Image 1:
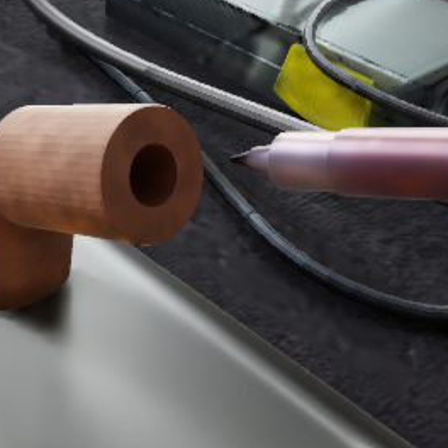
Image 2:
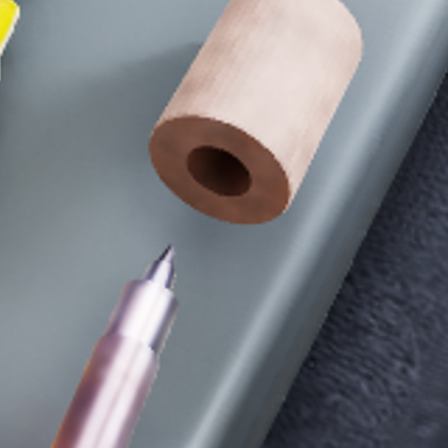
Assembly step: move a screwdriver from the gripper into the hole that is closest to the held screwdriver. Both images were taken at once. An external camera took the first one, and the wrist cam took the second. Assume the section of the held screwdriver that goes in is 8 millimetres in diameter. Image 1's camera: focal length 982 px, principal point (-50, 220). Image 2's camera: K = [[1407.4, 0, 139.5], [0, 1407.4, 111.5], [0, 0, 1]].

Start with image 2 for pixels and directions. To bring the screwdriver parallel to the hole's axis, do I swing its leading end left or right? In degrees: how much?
5 degrees right
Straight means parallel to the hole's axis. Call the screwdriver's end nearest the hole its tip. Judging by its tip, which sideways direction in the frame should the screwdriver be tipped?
Right
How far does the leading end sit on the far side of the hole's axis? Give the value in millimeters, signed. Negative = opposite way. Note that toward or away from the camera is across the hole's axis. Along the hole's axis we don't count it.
-3.4
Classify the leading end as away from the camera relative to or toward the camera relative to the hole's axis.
toward
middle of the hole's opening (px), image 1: (153, 175)
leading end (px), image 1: (232, 159)
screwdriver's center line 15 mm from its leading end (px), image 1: (336, 162)
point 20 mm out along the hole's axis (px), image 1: (262, 183)
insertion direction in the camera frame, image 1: [-0.53, -0.09, 0.84]
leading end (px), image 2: (172, 246)
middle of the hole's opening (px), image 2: (218, 171)
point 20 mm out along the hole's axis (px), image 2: (158, 283)
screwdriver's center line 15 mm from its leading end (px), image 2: (131, 345)
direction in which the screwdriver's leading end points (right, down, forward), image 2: [0.33, -0.72, 0.60]
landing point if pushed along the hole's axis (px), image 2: (221, 155)
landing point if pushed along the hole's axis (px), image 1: (145, 155)
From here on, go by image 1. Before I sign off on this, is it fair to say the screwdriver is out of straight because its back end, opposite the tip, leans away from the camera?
Yes
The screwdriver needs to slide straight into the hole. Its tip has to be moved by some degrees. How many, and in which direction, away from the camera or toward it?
5 degrees, away from the camera.
